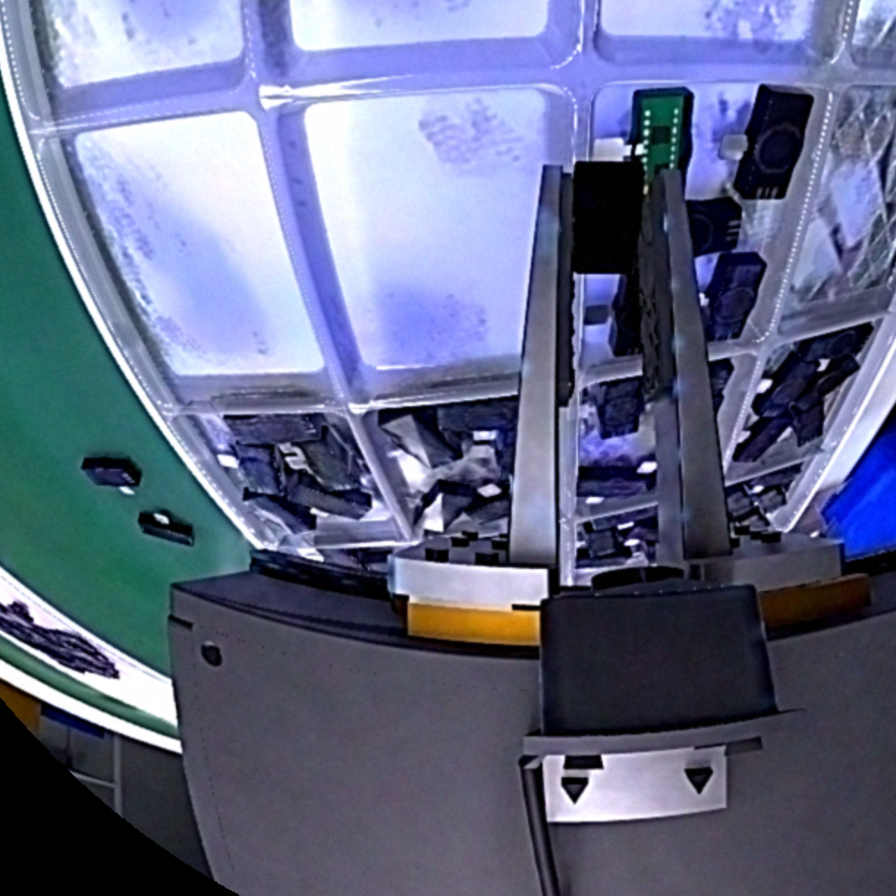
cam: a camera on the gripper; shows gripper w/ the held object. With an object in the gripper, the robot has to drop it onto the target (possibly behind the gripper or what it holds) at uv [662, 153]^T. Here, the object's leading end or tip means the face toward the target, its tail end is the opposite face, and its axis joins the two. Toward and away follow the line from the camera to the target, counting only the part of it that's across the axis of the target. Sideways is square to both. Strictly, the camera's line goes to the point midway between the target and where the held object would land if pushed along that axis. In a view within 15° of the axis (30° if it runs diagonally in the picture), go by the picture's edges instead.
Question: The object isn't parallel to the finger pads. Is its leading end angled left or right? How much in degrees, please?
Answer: Can't tell exactly from this view: somewhere between 14° left and 14° right. I'd look again from closer, or from another side.

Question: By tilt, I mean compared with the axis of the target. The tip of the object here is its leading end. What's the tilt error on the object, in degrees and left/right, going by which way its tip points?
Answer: 16° right

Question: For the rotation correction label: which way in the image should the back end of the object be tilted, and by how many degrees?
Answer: Right, 16°

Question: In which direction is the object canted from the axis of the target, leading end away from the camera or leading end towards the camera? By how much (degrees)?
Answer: towards, 2°

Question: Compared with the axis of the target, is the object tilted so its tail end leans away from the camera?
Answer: yes
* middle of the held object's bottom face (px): [606, 219]
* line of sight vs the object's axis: 43°
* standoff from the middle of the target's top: 17.1 mm
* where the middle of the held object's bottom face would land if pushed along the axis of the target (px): [588, 183]
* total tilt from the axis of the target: 16°
